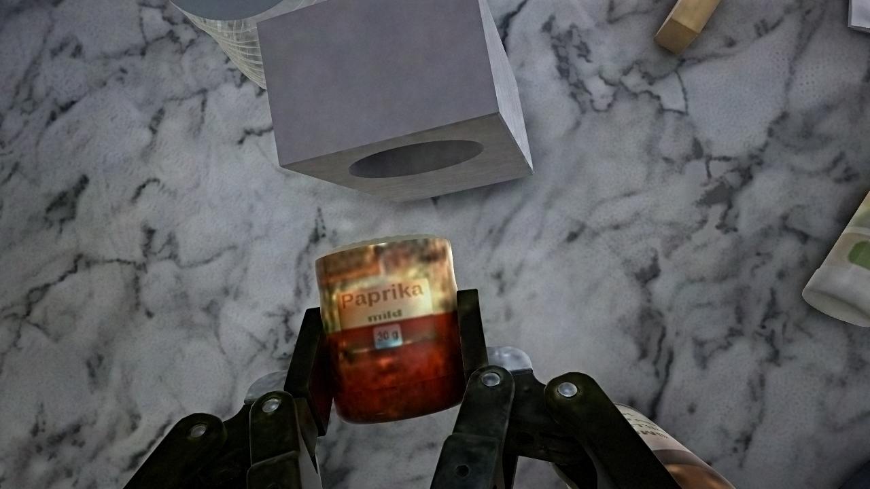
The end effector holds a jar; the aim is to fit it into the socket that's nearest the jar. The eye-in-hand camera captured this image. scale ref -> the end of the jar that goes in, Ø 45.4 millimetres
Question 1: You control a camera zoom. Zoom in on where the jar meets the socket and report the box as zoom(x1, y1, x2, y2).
zoom(190, 60, 570, 440)
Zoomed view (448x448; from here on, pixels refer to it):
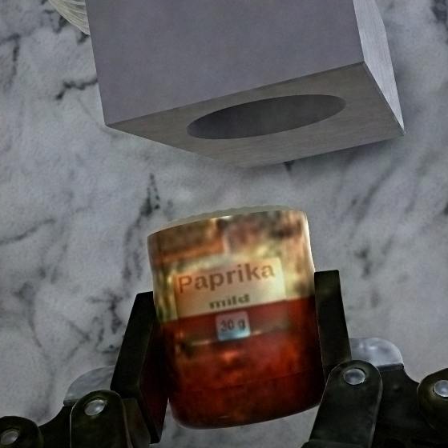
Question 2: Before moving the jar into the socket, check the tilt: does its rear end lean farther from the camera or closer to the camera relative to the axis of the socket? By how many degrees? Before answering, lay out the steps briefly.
Leading end at [225, 216]
50 mm back along its center line: [254, 395]
If it were straight, that would be at [256, 393]
The difference has a component of 2.0 px closer to the camera
At about 0.67 px/mm, that's 2.0 / 0.67 = 3.0 mm
Its rear end leans asin(3.0 / 50) = 3° that way, so its leading end points farther from the camera
Final answer: Closer, 3 deg
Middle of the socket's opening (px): [266, 118]
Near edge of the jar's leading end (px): [220, 206]
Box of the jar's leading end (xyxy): [155, 201, 293, 230]
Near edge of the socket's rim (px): [266, 98]
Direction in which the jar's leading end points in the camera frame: [-0.17, -0.98, 0.13]
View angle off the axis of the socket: 78 deg
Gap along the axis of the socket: 25.8 mm
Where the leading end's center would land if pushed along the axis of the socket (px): [209, 127]
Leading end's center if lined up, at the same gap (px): [282, 206]
